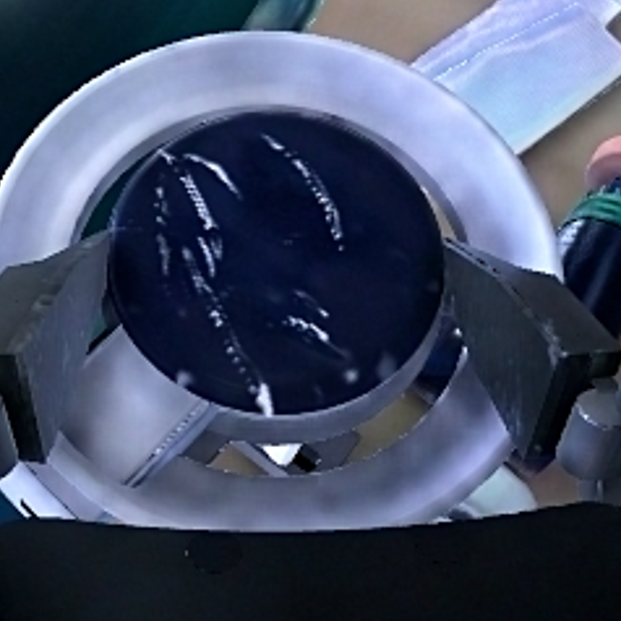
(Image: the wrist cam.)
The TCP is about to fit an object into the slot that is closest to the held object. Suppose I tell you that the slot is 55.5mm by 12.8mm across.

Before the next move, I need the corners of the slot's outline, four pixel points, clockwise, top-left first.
(244, 397), (323, 456), (309, 474), (230, 414)
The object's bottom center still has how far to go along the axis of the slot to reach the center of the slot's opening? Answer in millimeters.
Hard to tell from nearly end-on: probably 11 to 46 mm. A look from the side would settle it.
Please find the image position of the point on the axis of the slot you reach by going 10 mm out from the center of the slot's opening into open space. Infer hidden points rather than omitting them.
(277, 433)
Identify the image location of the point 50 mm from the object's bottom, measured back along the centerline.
(254, 407)
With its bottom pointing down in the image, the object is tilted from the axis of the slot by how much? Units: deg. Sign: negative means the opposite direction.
1
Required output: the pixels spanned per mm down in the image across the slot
1.7
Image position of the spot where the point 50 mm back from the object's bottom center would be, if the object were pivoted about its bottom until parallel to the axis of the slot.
(252, 409)
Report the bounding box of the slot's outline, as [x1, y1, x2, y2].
[230, 397, 323, 474]
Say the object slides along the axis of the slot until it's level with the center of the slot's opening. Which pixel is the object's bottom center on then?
(250, 436)
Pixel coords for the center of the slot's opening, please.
(276, 436)
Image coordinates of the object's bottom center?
(250, 429)
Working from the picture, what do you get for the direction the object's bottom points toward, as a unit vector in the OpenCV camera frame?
[-0.04, 0.57, 0.82]
